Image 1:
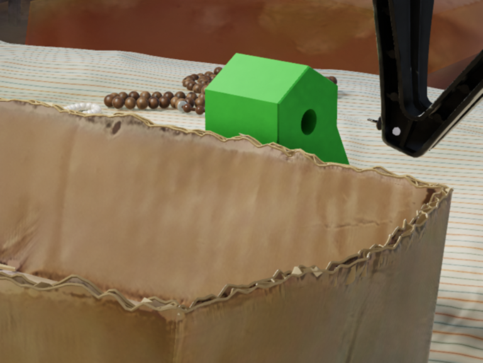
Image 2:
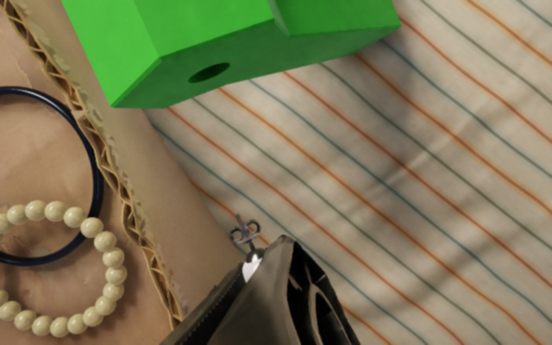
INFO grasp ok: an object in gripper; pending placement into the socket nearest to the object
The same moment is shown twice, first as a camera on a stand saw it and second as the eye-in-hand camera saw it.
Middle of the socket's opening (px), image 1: (308, 122)
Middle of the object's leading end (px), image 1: (367, 119)
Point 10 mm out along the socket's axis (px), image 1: (332, 126)
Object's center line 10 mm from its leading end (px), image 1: (392, 126)
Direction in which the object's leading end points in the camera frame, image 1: [-0.77, -0.26, 0.58]
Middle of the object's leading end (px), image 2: (236, 213)
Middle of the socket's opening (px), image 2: (209, 73)
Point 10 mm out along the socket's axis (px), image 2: (230, 119)
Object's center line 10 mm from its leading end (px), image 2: (258, 259)
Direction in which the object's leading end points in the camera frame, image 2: [-0.41, -0.90, -0.13]
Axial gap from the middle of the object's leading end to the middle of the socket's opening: 27.0 mm
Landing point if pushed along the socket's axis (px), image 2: (176, 80)
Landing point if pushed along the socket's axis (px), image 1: (301, 106)
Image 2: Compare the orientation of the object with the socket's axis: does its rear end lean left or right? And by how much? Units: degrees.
0.9° right
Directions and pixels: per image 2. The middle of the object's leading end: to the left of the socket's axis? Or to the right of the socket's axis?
Left
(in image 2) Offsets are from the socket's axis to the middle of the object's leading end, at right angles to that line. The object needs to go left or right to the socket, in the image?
Right
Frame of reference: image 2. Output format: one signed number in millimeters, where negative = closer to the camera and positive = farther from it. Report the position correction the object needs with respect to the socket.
4.6
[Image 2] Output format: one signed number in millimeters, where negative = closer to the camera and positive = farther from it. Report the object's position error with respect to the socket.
-4.6
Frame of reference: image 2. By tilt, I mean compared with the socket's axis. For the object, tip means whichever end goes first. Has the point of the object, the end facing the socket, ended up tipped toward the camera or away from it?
Toward the camera
